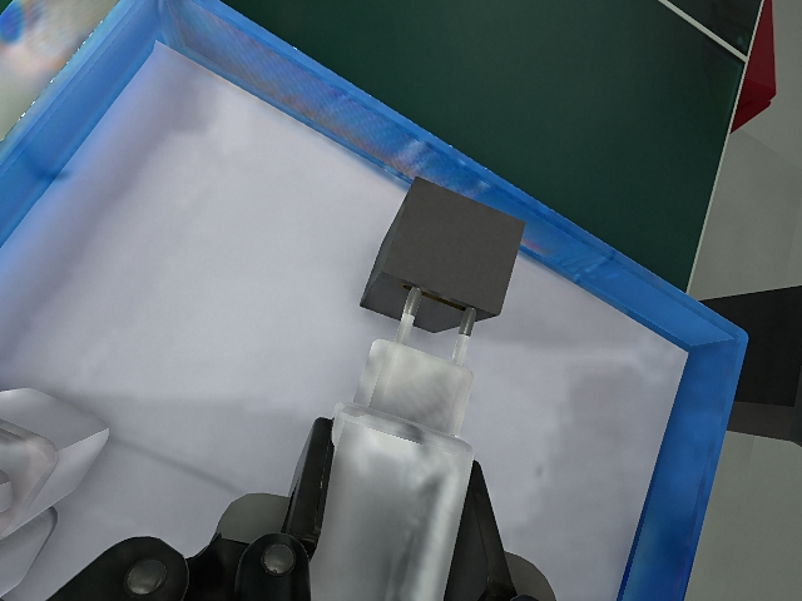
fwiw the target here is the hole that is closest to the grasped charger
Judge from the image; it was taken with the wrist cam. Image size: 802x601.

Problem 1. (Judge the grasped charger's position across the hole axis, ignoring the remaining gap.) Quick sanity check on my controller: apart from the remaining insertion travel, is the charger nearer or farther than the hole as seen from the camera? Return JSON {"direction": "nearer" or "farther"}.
{"direction": "nearer"}
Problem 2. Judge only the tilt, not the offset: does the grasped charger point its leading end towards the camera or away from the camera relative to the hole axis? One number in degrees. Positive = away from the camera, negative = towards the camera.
+0.9
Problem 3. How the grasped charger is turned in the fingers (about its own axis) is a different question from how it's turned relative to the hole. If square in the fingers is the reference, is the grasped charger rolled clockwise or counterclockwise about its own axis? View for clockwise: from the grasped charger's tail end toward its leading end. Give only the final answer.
Counterclockwise
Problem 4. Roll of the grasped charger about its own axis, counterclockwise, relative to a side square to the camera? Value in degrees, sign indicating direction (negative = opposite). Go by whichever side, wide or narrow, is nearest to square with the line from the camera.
-13.1
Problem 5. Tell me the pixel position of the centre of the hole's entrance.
(436, 298)
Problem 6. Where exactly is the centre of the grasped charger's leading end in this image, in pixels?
(444, 297)
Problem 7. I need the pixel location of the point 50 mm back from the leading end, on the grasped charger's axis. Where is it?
(396, 461)
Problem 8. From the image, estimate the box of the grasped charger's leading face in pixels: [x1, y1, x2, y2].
[410, 284, 479, 310]
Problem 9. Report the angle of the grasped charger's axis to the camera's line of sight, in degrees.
74.4°
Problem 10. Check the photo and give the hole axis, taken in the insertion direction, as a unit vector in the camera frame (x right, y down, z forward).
[0.31, -0.92, 0.21]
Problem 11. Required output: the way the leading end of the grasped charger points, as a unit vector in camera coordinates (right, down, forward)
[0.30, -0.93, 0.23]
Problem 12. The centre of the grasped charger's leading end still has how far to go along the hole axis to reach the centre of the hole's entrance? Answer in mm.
0.5 mm
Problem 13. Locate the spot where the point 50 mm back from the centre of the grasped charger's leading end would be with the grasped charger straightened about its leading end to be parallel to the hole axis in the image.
(393, 459)
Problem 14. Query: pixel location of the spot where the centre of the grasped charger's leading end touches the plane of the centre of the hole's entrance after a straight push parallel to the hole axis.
(445, 296)
